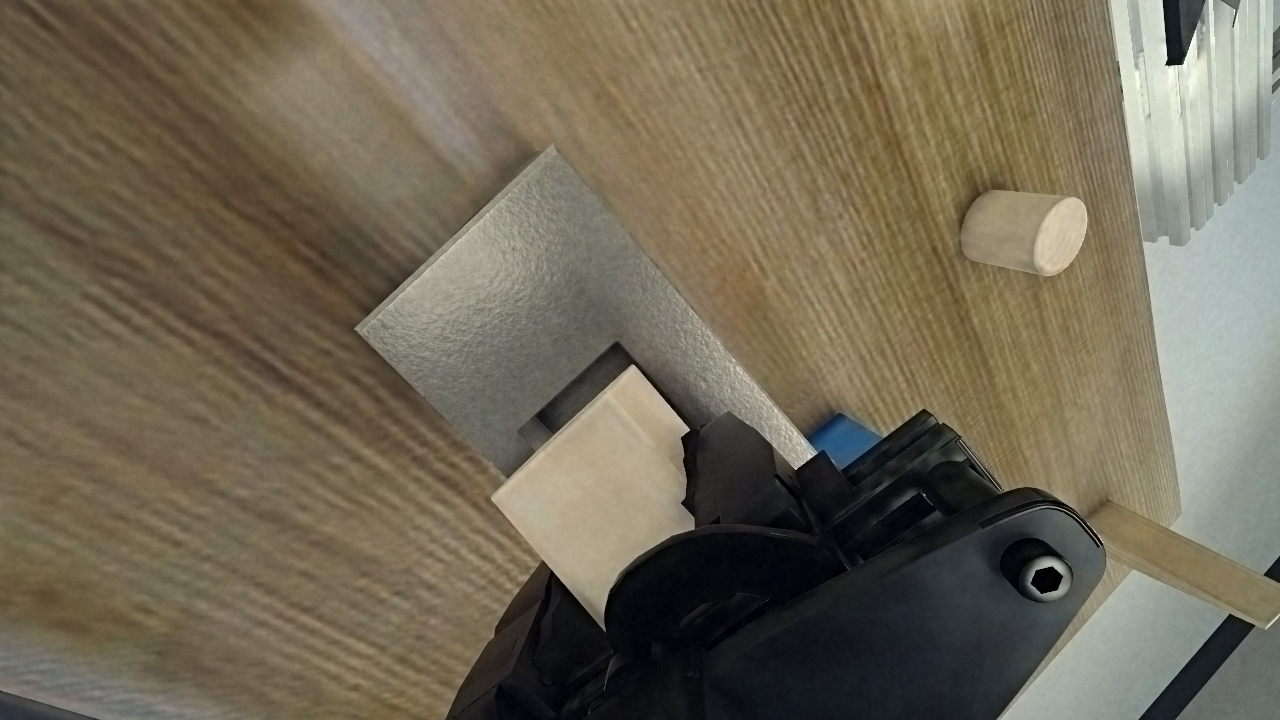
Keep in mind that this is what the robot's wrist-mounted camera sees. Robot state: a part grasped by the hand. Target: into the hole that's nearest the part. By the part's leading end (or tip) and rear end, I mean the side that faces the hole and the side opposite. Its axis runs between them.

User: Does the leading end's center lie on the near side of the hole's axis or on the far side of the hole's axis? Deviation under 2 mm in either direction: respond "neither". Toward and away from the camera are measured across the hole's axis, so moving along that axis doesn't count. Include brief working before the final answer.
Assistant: Leading end at (674, 511), hole at (657, 483)
Gap along the axis ≈ 7.2 mm
Pushed straight in, it lands at (671, 496)
Its miss has a component of 16.1 px to the far side
Scale that way ≈ 3.96 px/mm
Offset = 16.1 / 3.96 = 4.1 mm
Answer: far side
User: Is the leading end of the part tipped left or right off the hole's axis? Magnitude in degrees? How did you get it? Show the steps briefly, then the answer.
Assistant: Leading end at (674, 511)
10 mm back along its center line: (670, 530)
If it were straight, that would be at (679, 535)
The difference has a component of 8.5 px left
At about 4.89 px/mm, that's 8.5 / 4.89 = 1.7 mm
Its rear end leans asin(1.7 / 10) = 10° that way, so its leading end points right
Answer: 10 degrees right
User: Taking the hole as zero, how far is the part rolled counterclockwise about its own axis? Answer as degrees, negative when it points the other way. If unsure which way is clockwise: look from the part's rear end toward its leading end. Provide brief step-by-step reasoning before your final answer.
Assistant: Across its leading end, its midline runs from (584, 406) to (764, 616)
Matched to the hole, that would run from (585, 405) to (763, 617)
So it's rolled about 1° counterclockwise
Answer: 1
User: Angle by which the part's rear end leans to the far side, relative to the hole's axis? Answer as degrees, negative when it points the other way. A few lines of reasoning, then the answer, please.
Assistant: Leading end at (674, 511)
10 mm back along its center line: (670, 530)
If it were straight, that would be at (679, 535)
The difference has a component of 5.6 px to the near side
At about 4.41 px/mm, that's 5.6 / 4.41 = 1.3 mm
Its rear end leans asin(1.3 / 10) = 7° that way, so its leading end points to the far side
Answer: -7
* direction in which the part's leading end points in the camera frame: [0.15, -0.13, 0.98]
